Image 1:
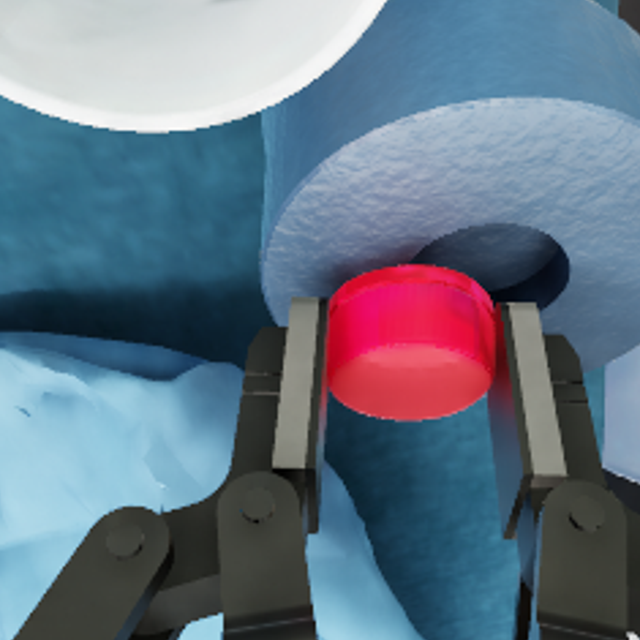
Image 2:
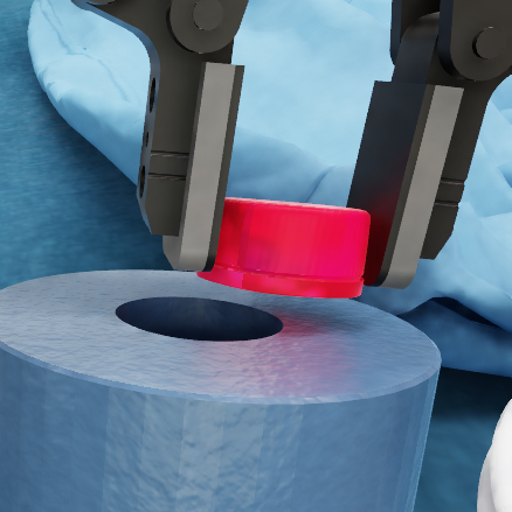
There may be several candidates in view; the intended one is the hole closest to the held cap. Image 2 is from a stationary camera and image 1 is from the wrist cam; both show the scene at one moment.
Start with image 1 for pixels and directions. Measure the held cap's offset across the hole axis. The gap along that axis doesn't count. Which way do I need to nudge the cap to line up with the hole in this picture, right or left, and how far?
Right, 15 mm
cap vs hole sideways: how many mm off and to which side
15 mm, left
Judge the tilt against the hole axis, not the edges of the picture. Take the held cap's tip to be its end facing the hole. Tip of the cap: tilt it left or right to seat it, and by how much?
Left by 4°
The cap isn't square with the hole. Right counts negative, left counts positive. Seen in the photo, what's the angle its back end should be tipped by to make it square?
-4°
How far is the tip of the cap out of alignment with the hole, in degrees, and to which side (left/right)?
4 degrees, right
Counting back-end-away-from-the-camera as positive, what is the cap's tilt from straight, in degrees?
4 degrees
